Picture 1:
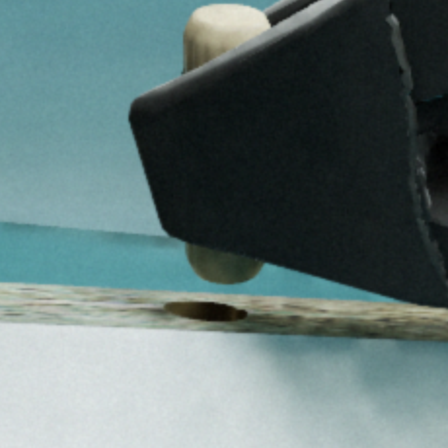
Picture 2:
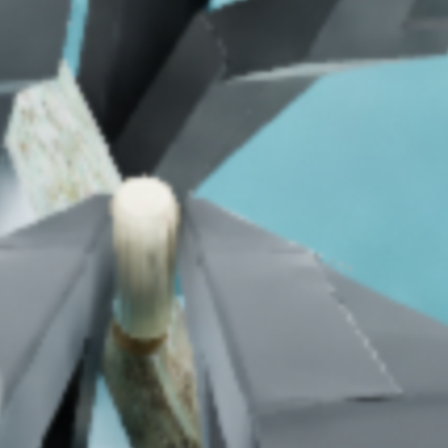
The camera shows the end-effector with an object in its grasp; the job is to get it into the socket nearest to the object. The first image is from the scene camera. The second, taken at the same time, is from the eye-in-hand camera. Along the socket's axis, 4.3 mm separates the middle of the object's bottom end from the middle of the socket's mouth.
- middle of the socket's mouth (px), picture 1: [205, 310]
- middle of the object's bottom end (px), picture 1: [226, 271]
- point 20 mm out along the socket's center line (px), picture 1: [217, 100]
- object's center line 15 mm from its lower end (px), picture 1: [227, 121]
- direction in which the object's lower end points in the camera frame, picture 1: [-0.11, 0.82, 0.56]
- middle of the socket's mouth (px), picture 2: [139, 329]
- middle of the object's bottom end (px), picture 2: [145, 321]
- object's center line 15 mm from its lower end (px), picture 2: [144, 247]
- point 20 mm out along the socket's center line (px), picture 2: [181, 232]
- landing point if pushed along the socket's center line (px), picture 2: [136, 341]
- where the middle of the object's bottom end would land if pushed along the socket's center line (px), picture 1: [224, 314]

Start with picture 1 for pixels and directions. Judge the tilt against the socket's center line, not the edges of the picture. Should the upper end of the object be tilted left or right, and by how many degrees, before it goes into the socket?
Right, 3 degrees

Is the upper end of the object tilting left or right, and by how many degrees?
Left, 3 degrees

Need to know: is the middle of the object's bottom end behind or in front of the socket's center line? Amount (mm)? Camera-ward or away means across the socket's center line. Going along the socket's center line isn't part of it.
0.9 mm in front

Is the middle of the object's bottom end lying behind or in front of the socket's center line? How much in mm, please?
0.9 mm in front

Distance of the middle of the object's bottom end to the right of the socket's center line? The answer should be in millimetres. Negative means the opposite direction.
1.8

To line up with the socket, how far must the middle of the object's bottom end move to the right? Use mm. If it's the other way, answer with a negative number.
-1.8

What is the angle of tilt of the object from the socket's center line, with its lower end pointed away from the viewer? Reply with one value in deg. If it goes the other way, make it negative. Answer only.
16

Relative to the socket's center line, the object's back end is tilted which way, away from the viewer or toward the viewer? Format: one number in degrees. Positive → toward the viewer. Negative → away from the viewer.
16

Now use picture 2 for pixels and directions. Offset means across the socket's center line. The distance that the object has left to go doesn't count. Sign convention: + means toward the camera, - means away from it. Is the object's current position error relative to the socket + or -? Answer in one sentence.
The error is +.

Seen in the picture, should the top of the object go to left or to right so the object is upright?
right

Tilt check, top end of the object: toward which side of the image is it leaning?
Left

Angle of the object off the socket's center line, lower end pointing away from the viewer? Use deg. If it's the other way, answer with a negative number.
7
